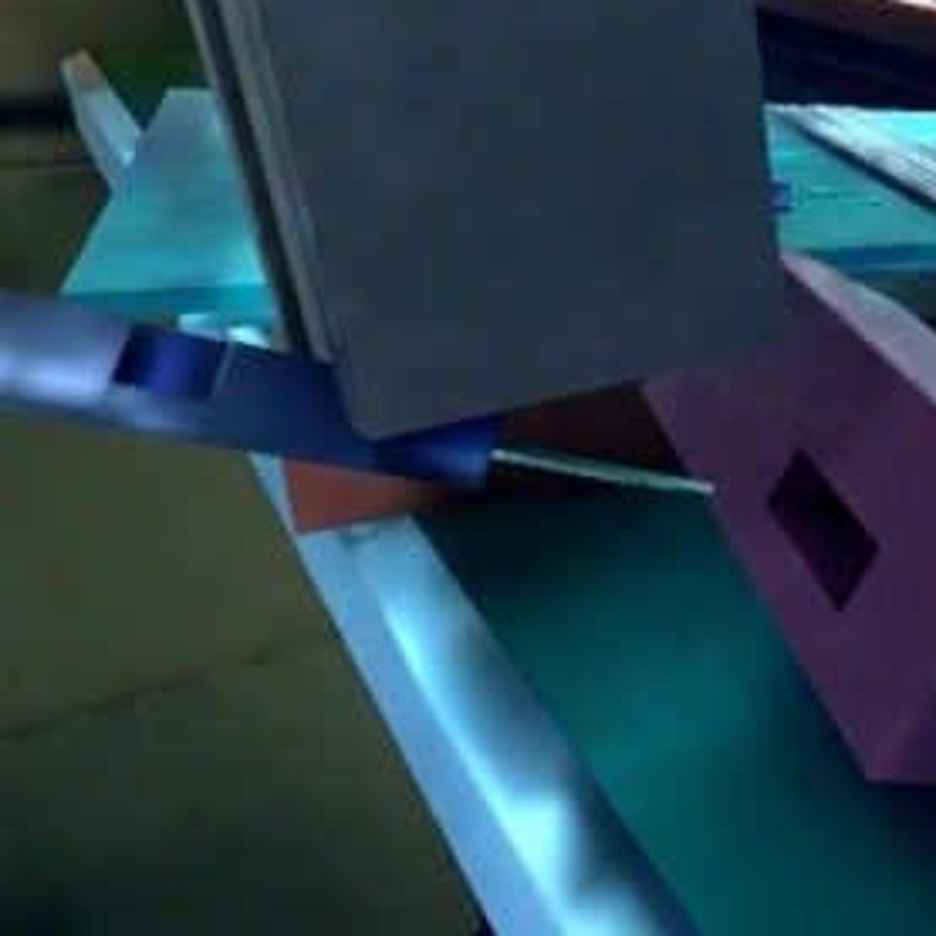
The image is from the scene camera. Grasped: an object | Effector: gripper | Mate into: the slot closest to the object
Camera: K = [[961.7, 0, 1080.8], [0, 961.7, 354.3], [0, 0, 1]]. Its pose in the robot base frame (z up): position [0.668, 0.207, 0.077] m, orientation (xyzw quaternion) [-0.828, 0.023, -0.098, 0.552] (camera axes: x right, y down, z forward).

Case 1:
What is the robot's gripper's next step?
Tilt the object's rear end 4° up in the image, pivoting on its leading end. Twist it 27° clockwise, as seen from its rear end. Then push it straight in.

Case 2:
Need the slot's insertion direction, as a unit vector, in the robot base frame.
[0.77, 0.40, -0.50]

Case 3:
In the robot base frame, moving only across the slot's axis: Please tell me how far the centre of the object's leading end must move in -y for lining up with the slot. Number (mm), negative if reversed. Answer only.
-0.3

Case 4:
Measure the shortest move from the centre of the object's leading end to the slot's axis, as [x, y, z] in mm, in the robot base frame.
[-0.1, 0.3, 0.1]
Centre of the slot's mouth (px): (818, 524)
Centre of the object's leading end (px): (671, 484)
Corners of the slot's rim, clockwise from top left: (799, 446), (880, 548), (839, 614), (765, 503)
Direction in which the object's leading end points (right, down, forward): [0.64, 0.28, 0.71]
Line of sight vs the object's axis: 64°
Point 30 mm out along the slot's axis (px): (410, 408)
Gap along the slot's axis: 13.0 mm
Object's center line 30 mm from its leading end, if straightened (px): (124, 330)
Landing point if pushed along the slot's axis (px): (819, 526)
